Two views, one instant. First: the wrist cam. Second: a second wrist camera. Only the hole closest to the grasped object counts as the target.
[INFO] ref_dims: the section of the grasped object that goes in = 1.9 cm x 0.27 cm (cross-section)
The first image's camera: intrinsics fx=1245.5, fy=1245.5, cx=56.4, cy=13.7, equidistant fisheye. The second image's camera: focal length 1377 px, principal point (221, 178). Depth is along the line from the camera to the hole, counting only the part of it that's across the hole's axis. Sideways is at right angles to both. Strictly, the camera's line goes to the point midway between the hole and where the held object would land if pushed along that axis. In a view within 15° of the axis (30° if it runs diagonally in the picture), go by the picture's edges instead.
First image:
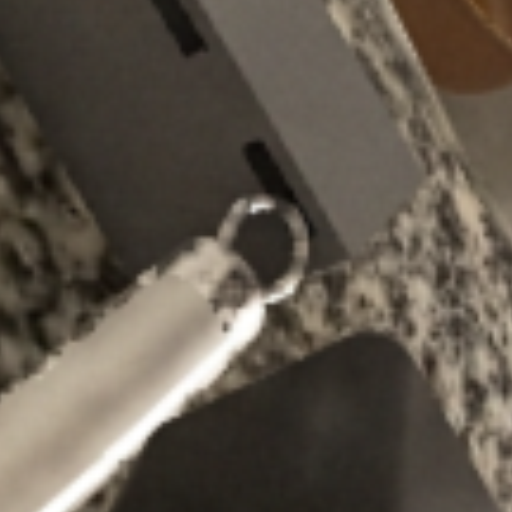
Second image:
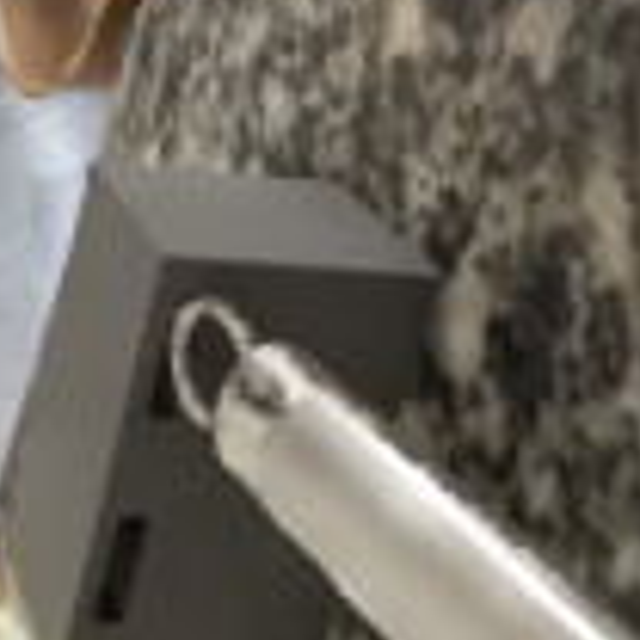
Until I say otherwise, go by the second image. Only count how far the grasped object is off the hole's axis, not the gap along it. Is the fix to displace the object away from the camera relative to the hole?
Yes
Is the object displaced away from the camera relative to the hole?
No
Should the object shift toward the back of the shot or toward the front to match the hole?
Toward the back
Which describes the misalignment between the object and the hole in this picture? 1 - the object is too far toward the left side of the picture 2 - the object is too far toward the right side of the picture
2
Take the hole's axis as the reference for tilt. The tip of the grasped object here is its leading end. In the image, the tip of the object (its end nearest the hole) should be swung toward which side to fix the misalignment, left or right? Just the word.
right
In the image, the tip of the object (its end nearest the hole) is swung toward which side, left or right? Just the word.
left
